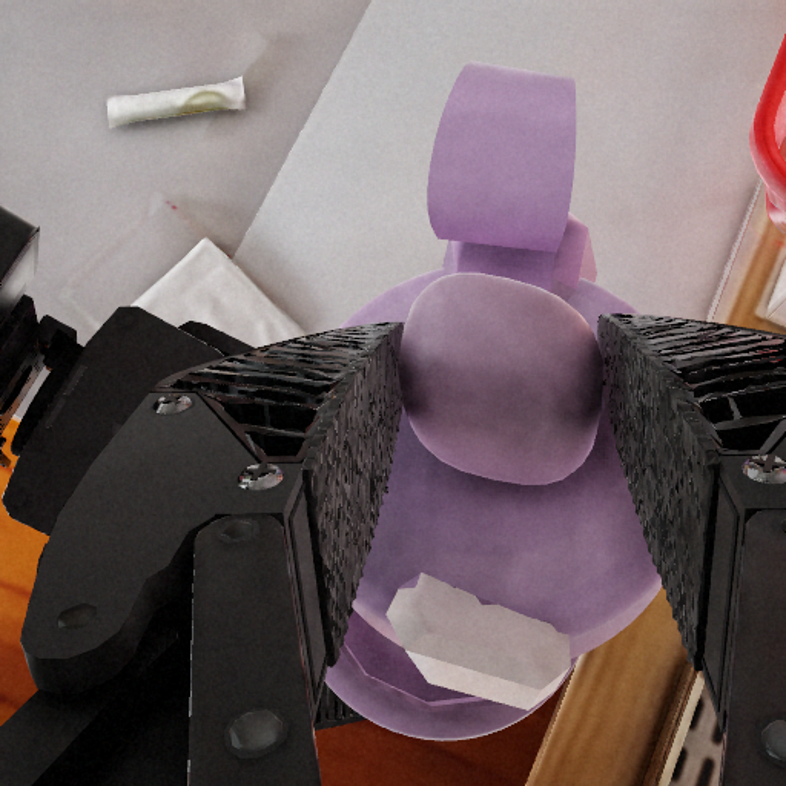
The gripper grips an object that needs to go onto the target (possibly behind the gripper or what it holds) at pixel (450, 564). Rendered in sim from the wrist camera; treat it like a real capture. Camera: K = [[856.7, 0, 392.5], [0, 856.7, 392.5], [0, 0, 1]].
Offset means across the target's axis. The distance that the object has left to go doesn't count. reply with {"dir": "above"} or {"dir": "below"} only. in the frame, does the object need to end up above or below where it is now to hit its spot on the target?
{"dir": "below"}

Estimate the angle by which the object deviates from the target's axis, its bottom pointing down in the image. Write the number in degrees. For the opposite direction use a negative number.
+10

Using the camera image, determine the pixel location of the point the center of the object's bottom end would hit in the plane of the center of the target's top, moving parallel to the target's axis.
[472, 514]

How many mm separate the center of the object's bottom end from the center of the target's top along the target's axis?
Unclear from nearly end-on: about 26 to 49 mm. A side view would help.

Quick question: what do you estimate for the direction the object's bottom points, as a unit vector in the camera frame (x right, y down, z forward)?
[0.13, 0.46, 0.88]

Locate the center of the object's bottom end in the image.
[493, 479]

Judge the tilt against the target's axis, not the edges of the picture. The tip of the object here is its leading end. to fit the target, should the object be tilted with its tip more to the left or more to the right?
left

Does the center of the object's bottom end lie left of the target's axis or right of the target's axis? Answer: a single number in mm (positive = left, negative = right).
-6
